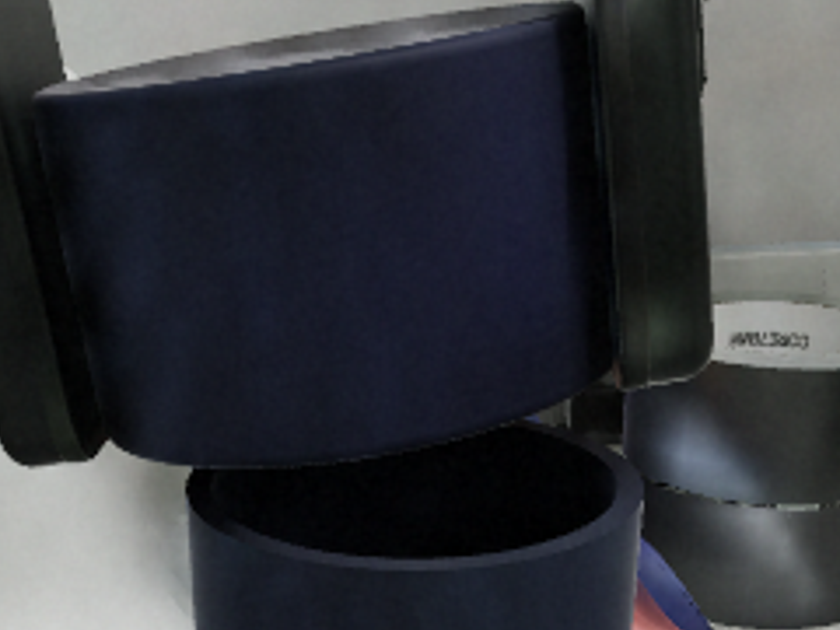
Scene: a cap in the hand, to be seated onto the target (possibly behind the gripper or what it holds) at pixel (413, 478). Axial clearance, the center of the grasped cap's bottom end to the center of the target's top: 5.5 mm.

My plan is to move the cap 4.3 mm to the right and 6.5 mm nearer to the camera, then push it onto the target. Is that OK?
Not yet. Tilt the cap's rear end 8° to the right and 2° nearer to the camera, pivoting on its lower end. Then make that move, and guide it straight on.
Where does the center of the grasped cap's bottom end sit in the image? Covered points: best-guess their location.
[361, 388]
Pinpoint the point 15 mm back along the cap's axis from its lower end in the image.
[332, 199]
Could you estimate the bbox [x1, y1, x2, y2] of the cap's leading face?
[105, 321, 621, 474]
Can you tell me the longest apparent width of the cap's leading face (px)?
520
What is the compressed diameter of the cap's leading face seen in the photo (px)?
131
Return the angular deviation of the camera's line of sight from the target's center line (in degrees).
70
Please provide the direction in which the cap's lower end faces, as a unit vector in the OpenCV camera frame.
[0.15, 0.89, 0.44]
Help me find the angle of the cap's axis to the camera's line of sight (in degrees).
76
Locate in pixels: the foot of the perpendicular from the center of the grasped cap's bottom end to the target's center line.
[414, 412]
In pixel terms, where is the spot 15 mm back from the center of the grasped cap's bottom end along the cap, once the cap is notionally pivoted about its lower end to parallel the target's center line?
[360, 199]
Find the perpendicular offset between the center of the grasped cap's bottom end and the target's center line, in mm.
7.7
